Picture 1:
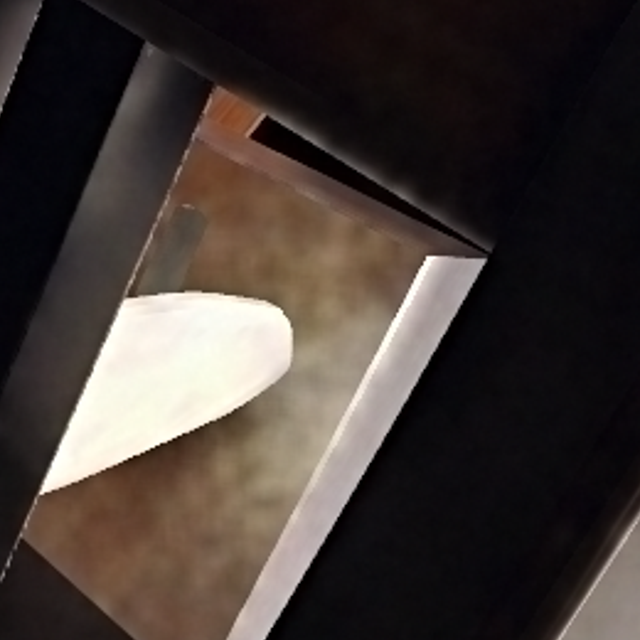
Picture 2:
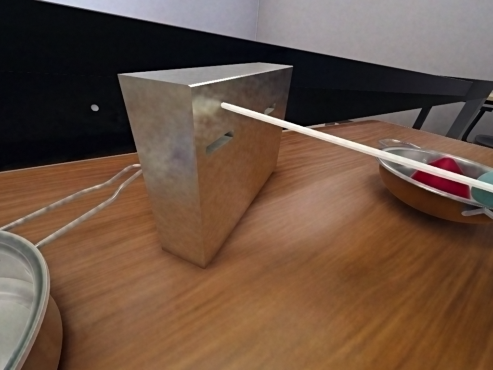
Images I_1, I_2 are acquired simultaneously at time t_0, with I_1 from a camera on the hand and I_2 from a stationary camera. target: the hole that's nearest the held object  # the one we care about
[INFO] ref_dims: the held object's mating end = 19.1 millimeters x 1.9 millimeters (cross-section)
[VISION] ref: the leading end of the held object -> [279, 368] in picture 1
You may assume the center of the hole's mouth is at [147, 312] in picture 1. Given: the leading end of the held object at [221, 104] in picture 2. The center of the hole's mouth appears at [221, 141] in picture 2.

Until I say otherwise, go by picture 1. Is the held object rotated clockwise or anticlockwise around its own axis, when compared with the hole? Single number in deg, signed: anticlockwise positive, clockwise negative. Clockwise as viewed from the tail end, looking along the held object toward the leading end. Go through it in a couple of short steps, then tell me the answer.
Across its leading end, its midline runs from [273, 361] to [285, 375]
Matched to the hole, that would run from [271, 363] to [286, 373]
So it's rolled about 19° clockwise
So: -19

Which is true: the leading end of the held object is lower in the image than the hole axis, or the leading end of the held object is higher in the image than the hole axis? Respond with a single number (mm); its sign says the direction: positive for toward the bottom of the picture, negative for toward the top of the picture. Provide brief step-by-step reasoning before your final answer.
Leading end at [279, 368], hole at [147, 312]
Gap along the axis ≈ 1.1 mm
Pushed straight in, it lands at [283, 368]
Its miss has a component of 65.1 px toward the bottom of the picture
Scale that way ≈ 10.84 px/mm
Offset = 65.1 / 10.84 = 6.0 mm
So: 6.0

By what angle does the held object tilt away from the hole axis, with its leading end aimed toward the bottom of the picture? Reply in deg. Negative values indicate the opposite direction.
-2

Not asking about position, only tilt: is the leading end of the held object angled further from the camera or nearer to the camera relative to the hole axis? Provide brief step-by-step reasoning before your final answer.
Leading end at [279, 368]
20 mm back along its center line: [153, 387]
If it were straight, that would be at [199, 378]
The difference has a component of 48.7 px further from the camera
At about 11.58 px/mm, that's 48.7 / 11.58 = 4.2 mm
Its tail end leans asin(4.2 / 20) = 12° that way, so its leading end points nearer to the camera
So: Nearer

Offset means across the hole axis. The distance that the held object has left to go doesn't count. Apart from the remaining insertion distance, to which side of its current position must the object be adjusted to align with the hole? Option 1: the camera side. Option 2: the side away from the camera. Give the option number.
2

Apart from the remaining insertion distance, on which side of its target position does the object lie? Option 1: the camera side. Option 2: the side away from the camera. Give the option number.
1

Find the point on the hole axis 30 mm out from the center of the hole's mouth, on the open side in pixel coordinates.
[2, 316]

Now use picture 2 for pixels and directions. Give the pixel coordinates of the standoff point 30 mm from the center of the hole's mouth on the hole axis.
[298, 160]

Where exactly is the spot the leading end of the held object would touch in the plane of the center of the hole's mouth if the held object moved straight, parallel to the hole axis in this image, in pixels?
[218, 104]
